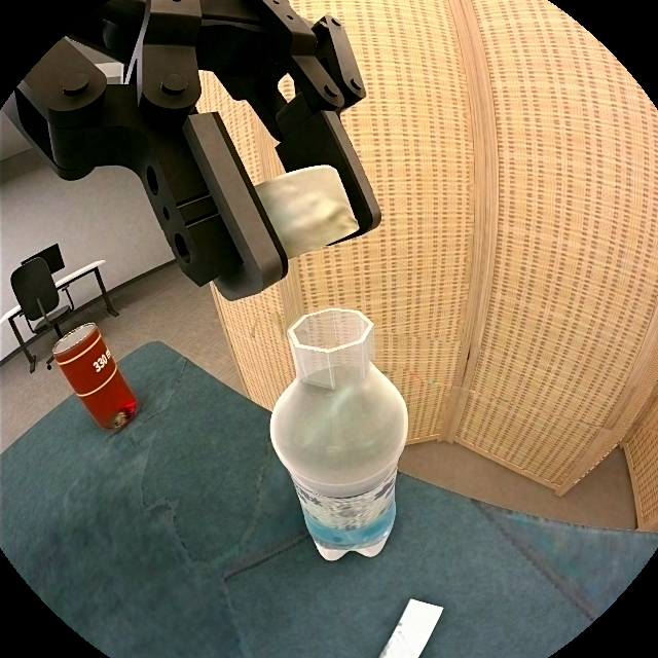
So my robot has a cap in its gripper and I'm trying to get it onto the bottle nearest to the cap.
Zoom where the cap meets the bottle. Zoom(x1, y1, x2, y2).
zoom(170, 150, 450, 430)
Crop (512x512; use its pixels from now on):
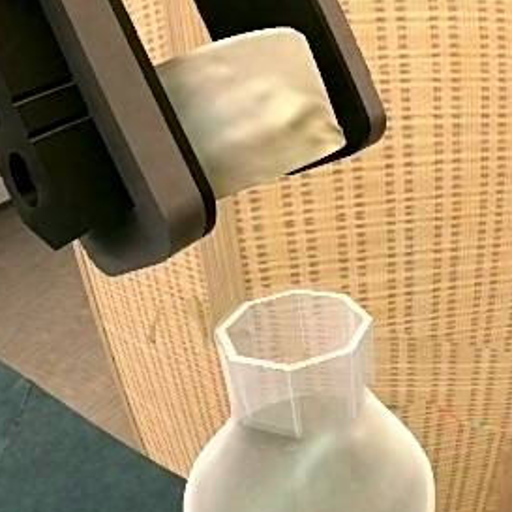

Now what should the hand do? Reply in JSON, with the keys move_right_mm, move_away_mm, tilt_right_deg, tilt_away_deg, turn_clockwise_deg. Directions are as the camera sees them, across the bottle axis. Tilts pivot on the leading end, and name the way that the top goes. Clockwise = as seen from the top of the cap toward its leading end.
{"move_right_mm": 5.0, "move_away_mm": 1.8, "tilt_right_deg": 12, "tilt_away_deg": -6, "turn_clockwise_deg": 0}
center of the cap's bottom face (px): [239, 178]
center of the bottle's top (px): [293, 324]
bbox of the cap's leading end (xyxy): [135, 141, 346, 224]
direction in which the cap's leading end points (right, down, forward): [0.33, 0.86, 0.40]
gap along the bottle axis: 25.7 mm
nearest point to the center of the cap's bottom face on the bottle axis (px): [273, 170]
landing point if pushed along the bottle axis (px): [264, 334]
